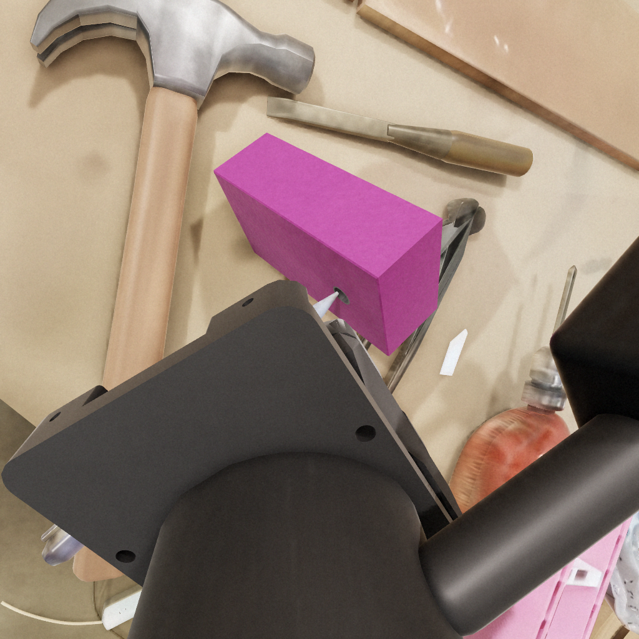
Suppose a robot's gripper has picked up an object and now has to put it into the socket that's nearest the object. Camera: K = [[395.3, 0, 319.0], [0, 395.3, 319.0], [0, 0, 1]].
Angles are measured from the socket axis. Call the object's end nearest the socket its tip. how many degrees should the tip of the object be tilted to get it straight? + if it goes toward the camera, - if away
+7°
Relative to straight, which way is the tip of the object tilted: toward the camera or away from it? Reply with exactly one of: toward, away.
away
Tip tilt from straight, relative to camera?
7° away from the camera.
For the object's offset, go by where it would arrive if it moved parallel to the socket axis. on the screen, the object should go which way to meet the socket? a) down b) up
a
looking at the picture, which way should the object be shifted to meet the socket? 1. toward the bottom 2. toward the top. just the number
1
